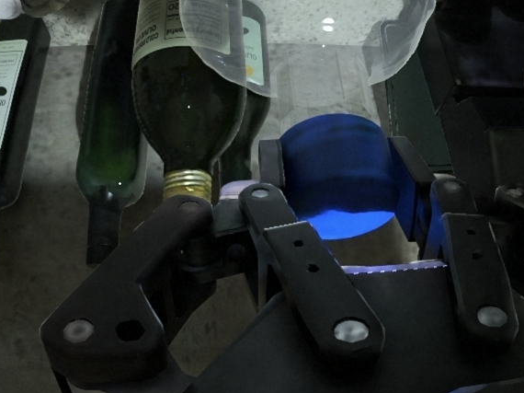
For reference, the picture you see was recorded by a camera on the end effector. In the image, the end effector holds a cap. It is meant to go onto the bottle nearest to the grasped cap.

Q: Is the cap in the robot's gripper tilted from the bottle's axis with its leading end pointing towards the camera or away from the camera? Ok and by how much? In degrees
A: 12° away
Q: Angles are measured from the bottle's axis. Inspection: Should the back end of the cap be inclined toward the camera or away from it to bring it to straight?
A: The back end should be inclined 12° away from the camera.
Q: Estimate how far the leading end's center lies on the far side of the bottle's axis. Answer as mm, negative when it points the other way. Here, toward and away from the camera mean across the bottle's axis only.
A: 0.2
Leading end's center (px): (330, 150)
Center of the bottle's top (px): (327, 124)
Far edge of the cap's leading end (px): (334, 181)
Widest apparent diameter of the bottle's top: 95 px
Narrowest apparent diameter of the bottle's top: 46 px
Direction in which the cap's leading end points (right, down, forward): [-0.02, -0.76, 0.65]
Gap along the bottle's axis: 10.7 mm
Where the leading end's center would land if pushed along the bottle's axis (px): (327, 124)
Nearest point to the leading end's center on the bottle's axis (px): (330, 149)
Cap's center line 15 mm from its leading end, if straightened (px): (335, 188)
